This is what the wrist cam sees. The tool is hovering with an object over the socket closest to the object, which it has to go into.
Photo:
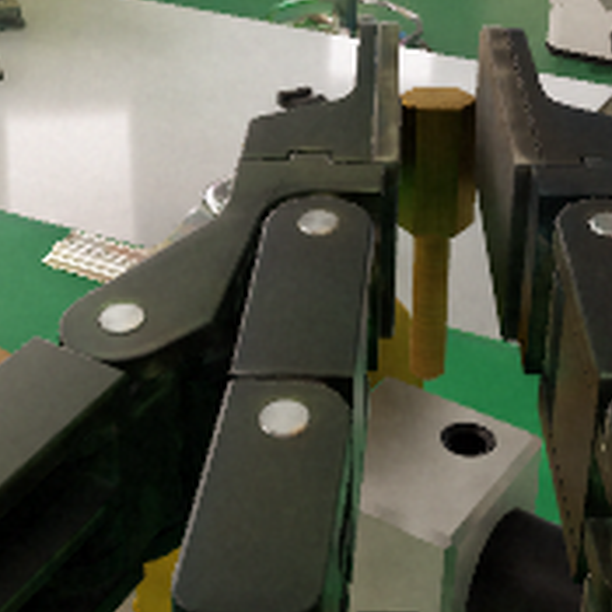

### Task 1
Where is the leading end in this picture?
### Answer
[427, 374]
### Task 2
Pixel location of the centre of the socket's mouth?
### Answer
[468, 439]
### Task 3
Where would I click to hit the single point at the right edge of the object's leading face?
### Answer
[444, 375]
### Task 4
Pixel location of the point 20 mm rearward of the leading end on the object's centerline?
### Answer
[432, 243]
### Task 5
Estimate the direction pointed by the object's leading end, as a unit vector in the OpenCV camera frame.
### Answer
[-0.02, 0.96, 0.26]
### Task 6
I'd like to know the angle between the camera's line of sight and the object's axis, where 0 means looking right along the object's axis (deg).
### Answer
60
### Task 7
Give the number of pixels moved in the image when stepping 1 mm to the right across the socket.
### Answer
7.0
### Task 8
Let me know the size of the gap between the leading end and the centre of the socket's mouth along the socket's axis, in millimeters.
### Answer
10.3
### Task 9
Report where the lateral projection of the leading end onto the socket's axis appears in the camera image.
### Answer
[473, 377]
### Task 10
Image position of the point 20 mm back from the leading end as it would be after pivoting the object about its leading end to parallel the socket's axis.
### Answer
[435, 247]
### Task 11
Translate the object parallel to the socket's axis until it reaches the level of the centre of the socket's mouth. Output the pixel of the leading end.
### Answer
[423, 435]
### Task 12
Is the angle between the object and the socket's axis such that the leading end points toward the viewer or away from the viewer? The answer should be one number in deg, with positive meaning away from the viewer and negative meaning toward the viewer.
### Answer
-4
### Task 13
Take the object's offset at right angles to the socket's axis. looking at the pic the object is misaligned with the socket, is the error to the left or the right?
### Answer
to the left
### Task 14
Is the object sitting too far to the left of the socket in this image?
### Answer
Yes
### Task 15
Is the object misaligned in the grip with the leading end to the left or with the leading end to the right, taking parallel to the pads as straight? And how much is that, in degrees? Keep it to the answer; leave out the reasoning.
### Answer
0°
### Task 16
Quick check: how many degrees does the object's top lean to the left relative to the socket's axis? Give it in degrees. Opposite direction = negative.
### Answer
2
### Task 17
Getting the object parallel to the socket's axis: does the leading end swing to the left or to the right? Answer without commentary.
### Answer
Left
